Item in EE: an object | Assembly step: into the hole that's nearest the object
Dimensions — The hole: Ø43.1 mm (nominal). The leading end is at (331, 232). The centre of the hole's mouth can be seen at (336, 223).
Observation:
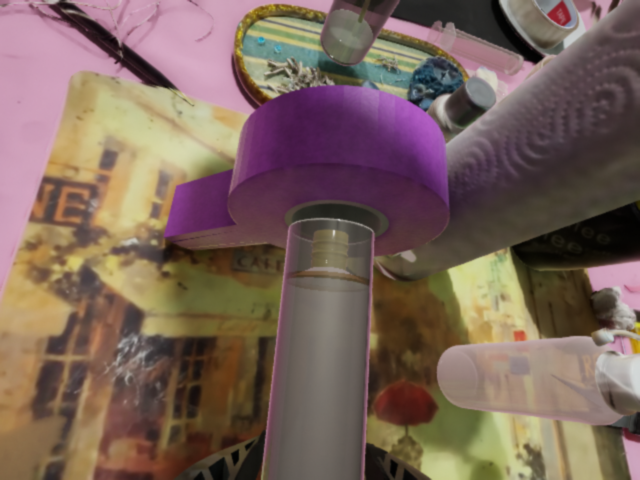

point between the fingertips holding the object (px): (315, 439)
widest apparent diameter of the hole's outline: 90 px
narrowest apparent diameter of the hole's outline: 36 px
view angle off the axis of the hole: 66°
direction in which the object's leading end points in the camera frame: [0.08, -0.96, 0.27]
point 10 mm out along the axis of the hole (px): (334, 243)
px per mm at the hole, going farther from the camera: 0.8
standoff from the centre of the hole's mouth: 2.7 mm
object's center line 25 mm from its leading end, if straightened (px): (327, 282)
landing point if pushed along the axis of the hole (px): (331, 227)
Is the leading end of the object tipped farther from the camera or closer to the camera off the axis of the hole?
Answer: closer
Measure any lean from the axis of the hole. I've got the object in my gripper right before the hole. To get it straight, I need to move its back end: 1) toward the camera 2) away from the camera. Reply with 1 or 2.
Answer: 1
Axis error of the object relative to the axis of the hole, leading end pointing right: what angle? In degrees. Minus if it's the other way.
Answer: 0
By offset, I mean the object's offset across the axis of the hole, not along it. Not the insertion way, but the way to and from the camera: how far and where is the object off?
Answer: 5.1 mm too far from the camera
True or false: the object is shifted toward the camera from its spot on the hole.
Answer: False
